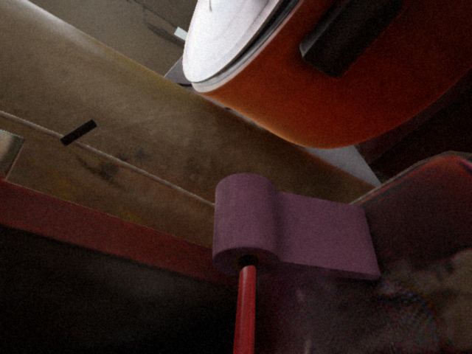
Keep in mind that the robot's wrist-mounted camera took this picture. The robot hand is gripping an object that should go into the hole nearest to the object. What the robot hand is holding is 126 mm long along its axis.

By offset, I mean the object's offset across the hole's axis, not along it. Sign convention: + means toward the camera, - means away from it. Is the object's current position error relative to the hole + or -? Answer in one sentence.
The error is +.
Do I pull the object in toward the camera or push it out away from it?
Push it out away from the camera, 11 mm.
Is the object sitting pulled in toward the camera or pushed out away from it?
Pulled in toward the camera, 11 mm.
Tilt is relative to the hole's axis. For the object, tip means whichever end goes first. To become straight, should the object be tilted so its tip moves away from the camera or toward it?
It should be tilted so its tip moves toward the camera.
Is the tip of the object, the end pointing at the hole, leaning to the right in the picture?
Yes
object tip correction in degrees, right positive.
-3.1
